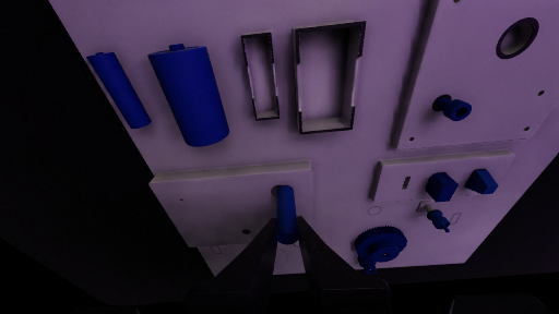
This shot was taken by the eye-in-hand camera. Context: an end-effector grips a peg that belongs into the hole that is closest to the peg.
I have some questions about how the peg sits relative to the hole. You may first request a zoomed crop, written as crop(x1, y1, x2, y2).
crop(230, 160, 340, 270)
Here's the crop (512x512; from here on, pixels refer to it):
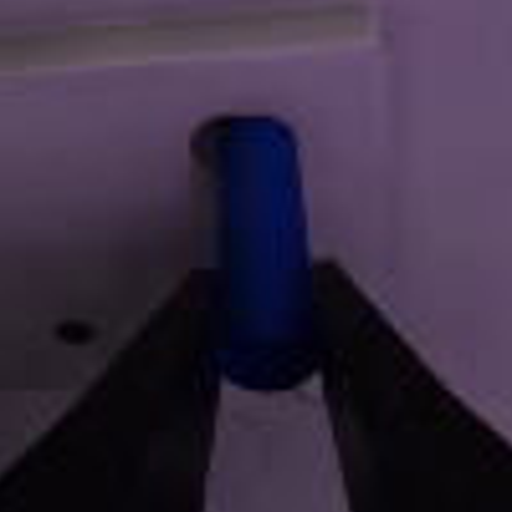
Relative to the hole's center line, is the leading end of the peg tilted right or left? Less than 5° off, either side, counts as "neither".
neither
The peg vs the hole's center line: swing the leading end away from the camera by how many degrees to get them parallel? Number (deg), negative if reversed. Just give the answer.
0
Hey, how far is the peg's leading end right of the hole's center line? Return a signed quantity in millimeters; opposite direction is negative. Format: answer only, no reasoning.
5
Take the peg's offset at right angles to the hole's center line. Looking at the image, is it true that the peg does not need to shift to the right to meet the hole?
Yes
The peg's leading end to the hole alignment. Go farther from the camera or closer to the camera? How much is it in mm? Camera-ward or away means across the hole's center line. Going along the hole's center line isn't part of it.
farther, 2 mm
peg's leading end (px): (257, 143)
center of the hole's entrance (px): (230, 146)
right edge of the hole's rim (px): (272, 144)
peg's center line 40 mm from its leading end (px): (266, 315)
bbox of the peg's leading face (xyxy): [216, 113, 297, 171]
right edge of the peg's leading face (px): (297, 141)
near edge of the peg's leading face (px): (256, 113)
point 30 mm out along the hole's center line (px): (233, 266)
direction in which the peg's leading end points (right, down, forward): [-0.02, -0.57, 0.82]
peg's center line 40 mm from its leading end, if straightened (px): (266, 314)
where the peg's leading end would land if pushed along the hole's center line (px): (256, 137)
